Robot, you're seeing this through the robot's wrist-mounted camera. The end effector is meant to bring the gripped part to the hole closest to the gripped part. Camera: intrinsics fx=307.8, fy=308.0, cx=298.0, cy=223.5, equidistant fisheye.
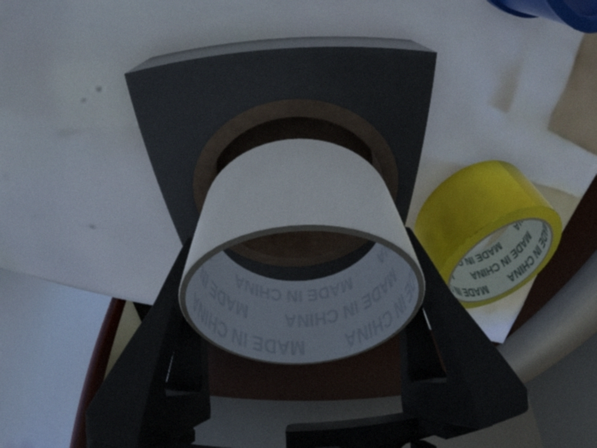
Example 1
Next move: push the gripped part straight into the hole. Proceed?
Yes. It's lined up and straight, so push it straight in.

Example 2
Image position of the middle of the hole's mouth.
(296, 199)

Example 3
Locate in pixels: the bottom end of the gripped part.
(298, 225)

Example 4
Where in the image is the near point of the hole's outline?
(291, 116)

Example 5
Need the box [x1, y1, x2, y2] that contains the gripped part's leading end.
[204, 138, 390, 283]

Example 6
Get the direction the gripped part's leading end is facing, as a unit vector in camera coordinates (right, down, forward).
[-0.04, -0.66, 0.75]

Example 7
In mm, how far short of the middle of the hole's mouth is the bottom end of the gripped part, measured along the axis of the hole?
17.2 mm

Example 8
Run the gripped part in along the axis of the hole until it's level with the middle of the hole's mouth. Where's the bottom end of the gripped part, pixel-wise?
(296, 200)
